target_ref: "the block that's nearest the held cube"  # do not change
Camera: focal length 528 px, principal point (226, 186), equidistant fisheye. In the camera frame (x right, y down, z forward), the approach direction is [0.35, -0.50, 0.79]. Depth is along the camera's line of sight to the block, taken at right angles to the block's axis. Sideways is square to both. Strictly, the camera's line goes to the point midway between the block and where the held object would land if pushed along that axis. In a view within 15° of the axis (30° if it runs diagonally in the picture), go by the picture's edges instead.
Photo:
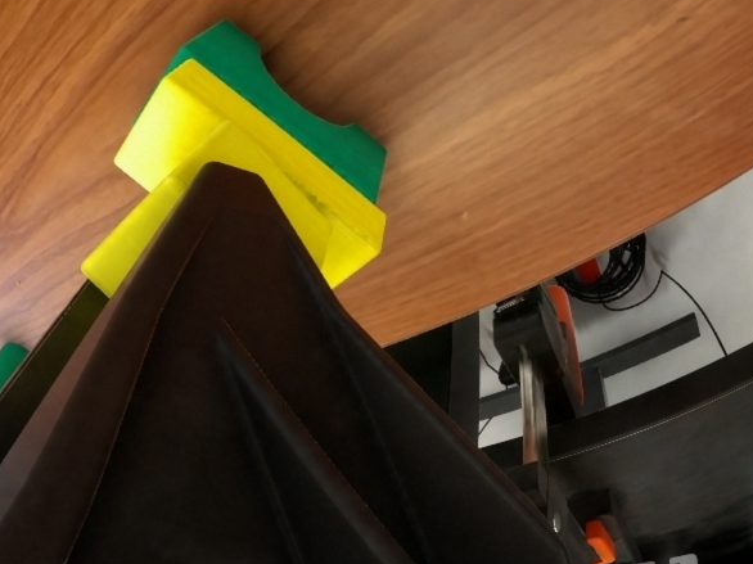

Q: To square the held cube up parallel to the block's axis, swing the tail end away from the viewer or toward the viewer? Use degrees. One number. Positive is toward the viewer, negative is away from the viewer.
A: -6
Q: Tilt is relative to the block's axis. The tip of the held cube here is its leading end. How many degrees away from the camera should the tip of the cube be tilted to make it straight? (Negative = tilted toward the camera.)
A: -6°
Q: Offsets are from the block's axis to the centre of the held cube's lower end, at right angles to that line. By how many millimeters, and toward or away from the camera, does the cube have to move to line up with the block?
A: 4.7 mm away from the camera.
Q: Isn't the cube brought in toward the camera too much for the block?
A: Yes
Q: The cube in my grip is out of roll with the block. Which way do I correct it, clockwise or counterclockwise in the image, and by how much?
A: Counterclockwise, by 7°.
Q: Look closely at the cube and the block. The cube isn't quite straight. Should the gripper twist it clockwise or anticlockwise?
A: anticlockwise
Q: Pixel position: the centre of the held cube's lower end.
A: (236, 213)
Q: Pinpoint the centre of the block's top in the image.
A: (239, 206)
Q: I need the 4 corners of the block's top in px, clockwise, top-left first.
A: (163, 75), (383, 252), (302, 314), (109, 163)
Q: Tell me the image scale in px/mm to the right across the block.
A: 4.5
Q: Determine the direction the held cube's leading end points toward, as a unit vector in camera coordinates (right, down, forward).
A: [0.32, -0.42, 0.85]
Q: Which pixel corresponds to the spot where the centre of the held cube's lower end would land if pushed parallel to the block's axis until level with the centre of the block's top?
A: (249, 192)
